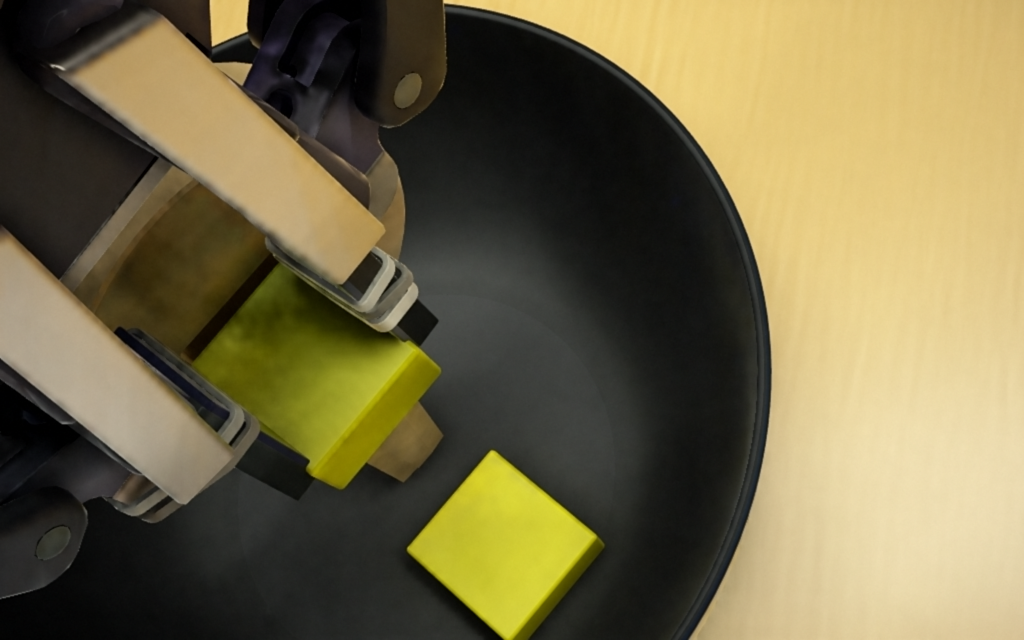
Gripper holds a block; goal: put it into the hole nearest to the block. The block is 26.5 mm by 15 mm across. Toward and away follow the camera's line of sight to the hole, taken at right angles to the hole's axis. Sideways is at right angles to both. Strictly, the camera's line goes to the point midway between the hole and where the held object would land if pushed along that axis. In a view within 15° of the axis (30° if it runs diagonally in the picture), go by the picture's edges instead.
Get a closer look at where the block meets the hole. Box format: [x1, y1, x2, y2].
[160, 130, 480, 450]
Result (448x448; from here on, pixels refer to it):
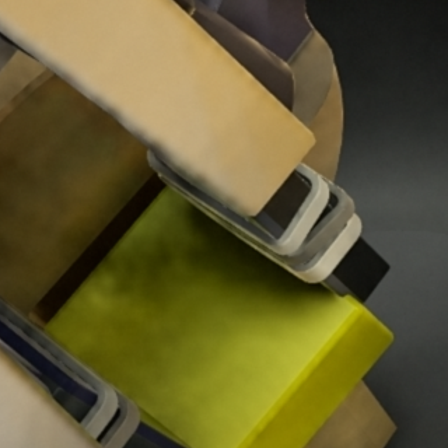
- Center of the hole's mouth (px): (131, 254)
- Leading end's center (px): (136, 261)
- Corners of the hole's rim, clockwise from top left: (178, 145), (229, 197), (85, 359), (26, 315)
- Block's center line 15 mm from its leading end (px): (221, 334)
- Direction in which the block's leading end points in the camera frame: [-0.74, -0.59, 0.33]
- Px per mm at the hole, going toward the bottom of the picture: 8.2
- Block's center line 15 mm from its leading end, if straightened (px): (216, 330)
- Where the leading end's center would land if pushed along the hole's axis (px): (124, 251)

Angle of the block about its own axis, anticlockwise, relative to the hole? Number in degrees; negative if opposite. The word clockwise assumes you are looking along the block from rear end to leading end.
2

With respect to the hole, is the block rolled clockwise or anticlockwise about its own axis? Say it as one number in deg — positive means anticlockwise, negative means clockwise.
2

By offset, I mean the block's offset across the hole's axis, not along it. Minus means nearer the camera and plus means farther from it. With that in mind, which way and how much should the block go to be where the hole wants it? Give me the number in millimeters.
+2 mm

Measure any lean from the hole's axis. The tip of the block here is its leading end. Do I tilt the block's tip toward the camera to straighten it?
No.

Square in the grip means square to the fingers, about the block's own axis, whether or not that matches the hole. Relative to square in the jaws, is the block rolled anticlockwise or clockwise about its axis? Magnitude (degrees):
0°

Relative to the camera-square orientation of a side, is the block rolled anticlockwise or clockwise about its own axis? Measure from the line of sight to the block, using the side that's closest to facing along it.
Anticlockwise
